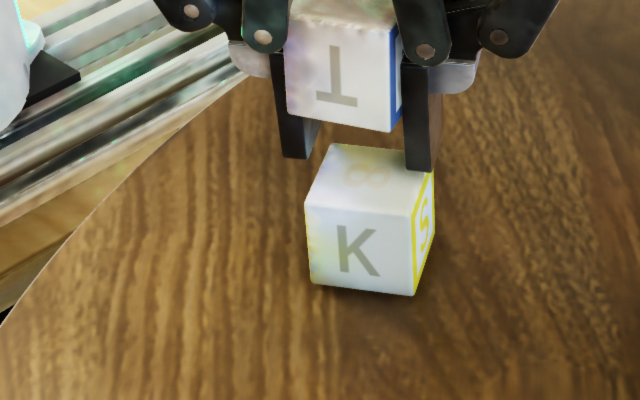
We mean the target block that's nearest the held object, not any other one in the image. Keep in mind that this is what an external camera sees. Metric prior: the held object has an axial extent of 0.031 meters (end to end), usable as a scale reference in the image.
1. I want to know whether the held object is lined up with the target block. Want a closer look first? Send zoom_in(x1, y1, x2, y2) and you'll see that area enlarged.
zoom_in(200, 0, 500, 300)
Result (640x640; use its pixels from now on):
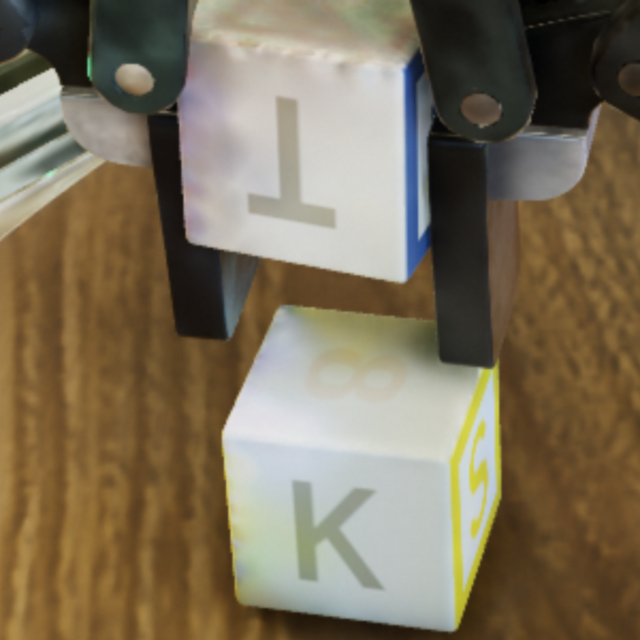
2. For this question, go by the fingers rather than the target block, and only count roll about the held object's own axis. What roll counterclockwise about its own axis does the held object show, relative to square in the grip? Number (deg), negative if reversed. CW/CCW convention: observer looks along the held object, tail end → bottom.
-9
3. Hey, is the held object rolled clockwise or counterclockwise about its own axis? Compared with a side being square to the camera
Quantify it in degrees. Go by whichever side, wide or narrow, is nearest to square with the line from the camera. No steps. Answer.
Clockwise, 22°
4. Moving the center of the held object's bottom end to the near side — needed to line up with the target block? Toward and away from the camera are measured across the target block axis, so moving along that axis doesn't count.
Yes
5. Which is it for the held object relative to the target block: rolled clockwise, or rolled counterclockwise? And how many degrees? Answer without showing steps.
Clockwise, 8°
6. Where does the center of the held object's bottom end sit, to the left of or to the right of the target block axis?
Left
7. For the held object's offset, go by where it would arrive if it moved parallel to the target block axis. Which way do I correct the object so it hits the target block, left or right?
right
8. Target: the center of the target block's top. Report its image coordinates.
(361, 377)
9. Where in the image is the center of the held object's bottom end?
(337, 204)
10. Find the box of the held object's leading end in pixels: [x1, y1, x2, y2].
[183, 125, 487, 289]
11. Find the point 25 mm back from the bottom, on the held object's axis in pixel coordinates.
(331, 31)
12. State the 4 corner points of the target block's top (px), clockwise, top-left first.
(277, 300), (499, 323), (452, 459), (218, 432)
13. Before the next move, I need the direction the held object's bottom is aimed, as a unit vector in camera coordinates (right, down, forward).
[0.04, 0.80, 0.60]
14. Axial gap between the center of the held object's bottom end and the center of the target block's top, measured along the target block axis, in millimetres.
18.9 mm
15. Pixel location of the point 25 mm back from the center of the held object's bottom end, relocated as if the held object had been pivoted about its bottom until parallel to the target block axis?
(329, 31)
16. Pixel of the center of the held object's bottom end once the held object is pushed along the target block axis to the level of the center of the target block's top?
(343, 326)
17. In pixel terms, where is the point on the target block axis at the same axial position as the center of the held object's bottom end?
(356, 253)
